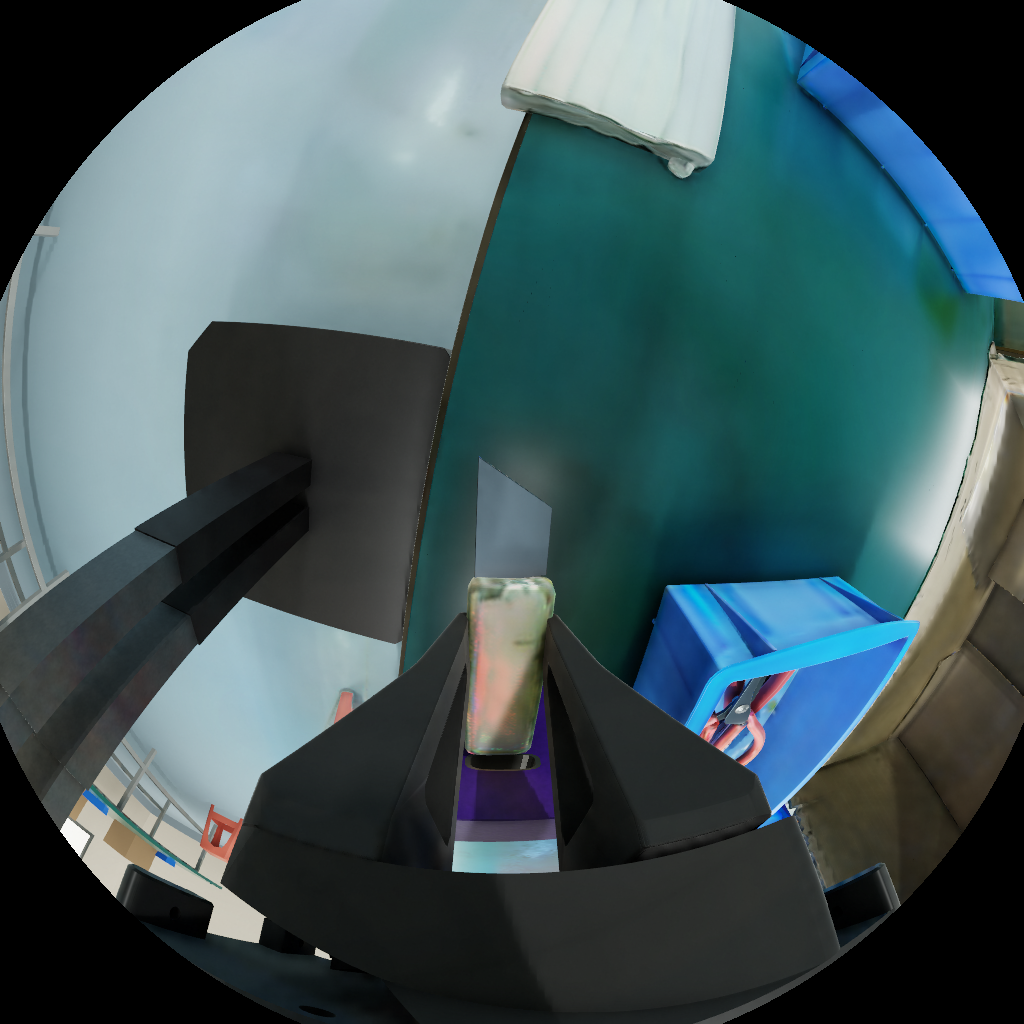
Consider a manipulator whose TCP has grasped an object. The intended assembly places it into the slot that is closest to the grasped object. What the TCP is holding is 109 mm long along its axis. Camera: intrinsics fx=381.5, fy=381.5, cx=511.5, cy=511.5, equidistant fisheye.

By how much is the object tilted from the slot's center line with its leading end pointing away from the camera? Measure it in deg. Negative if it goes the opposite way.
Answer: -1

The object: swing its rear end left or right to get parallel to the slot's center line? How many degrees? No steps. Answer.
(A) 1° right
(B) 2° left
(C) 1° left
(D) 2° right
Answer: D

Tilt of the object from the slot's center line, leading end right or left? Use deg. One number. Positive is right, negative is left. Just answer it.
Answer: 2

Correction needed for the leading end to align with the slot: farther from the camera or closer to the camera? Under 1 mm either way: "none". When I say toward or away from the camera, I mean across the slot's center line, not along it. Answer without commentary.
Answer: closer

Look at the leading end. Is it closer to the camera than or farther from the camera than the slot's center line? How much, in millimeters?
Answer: 1.5 mm farther
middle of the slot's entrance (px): (503, 762)
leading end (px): (497, 750)
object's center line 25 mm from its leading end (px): (500, 710)
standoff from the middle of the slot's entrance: 6.1 mm
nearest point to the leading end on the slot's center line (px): (504, 754)
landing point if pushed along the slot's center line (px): (496, 758)
